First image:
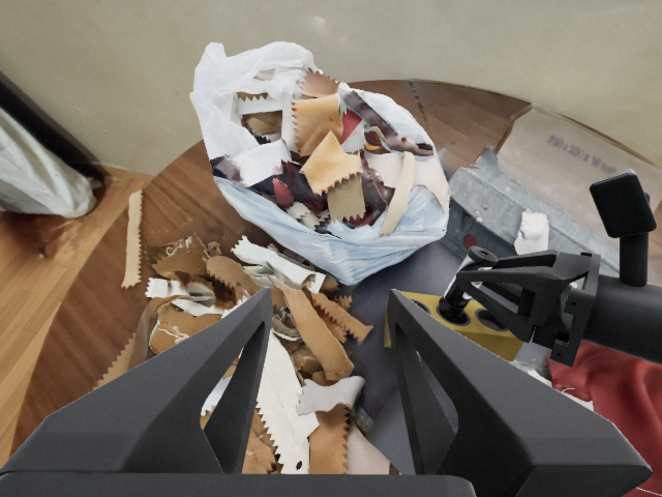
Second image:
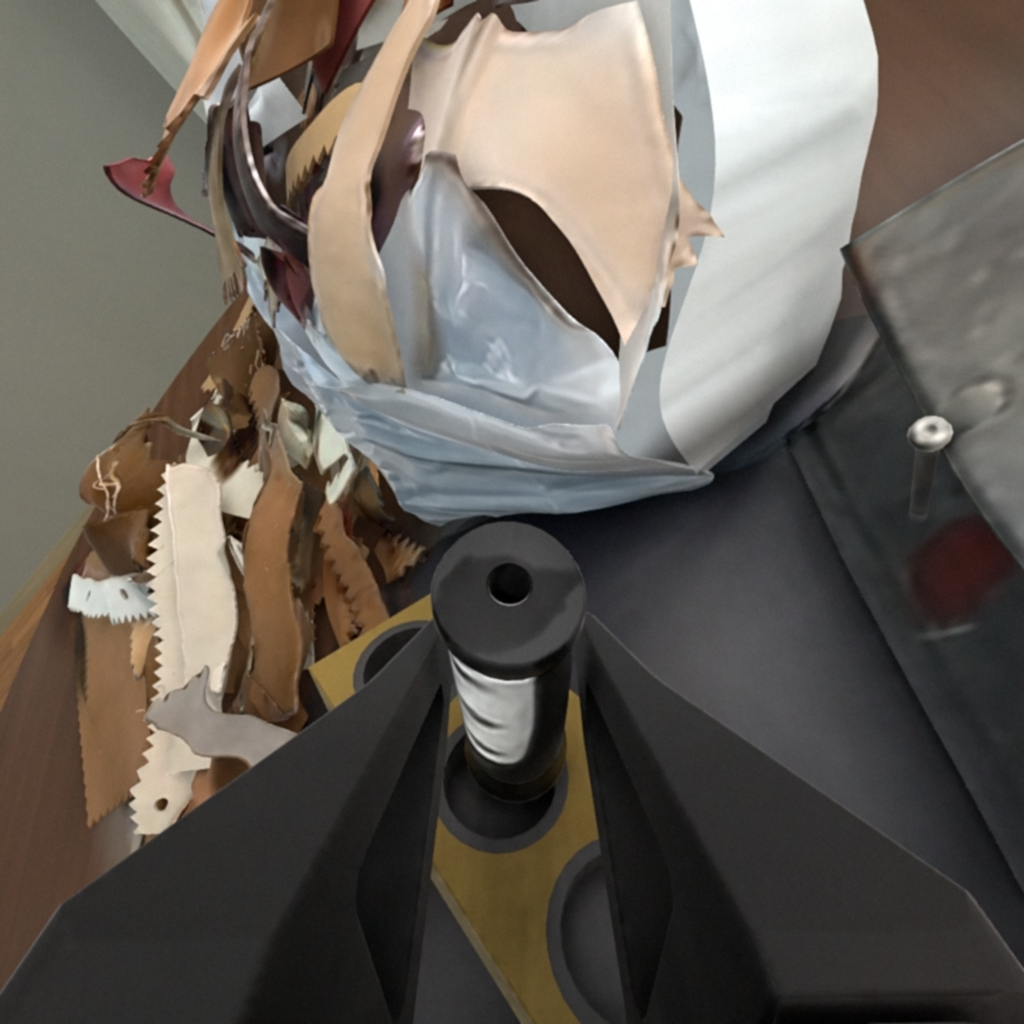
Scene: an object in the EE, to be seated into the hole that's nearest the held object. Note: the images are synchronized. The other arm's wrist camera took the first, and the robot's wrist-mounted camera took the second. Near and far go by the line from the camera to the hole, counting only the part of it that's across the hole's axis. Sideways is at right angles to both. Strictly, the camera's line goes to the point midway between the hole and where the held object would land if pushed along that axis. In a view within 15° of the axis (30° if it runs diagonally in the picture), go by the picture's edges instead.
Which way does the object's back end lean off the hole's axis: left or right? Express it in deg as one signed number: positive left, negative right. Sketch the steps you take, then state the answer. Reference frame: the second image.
Leading end at [515, 747]
50 mm back along its center line: [513, 670]
If it were straight, that would be at [513, 640]
The difference has a component of 1.8 px left
At about 4.61 px/mm, that's 1.8 / 4.61 = 0.4 mm
Its back end leans asin(0.4 / 50) = 0° that way
Final answer: 0
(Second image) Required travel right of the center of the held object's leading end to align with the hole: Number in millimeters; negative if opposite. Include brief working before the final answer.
Leading end at [515, 747], hole at [500, 773]
Gap along the axis ≈ 2.2 mm
Pushed straight in, it lands at [515, 750]
Its miss has a component of 16.5 px right
Scale that way ≈ 3.53 px/mm
Offset = 16.5 / 3.53 = 4.7 mm
Final answer: -4.7
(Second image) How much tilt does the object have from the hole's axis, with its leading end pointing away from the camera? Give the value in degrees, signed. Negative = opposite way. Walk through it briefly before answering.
If it were straight, the object would be seen about 25° from end-on
It's seen about 17° from end-on
Its back end leans 25 - 17 = 8° closer to the camera, so its leading end points farther from the camera
Final answer: +8
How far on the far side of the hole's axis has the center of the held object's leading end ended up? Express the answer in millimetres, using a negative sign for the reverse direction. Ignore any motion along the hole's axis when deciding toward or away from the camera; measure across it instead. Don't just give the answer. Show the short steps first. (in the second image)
The second image: leading end at [515, 747], hole at [500, 773]
The first image: leading end at [449, 308], hole at [452, 314]
Let g be the gap along the axis, d the offset away from the second image's camera, and s the offset to the right in the second image
s ≈ 4.7 mm
In the second image it looks 6.2 mm out along the axis: 0.39 g + 0.92 d - 0.03 s = 6.2
In the first image it looks 4.9 mm out along the axis: 0.83 g + 0.08 d + 0.56 s = 4.9
Solving: g = 2.2 mm, d = 6.0 mm
Final answer: +6.0
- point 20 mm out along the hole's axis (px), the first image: [458, 300]
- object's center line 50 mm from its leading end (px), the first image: [469, 276]
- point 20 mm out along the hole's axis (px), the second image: [497, 738]
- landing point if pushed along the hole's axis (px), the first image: [449, 309]
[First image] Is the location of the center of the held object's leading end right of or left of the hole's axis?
left
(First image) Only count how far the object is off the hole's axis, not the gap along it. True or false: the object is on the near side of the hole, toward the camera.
False
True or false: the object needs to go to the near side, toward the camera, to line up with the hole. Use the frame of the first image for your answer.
True
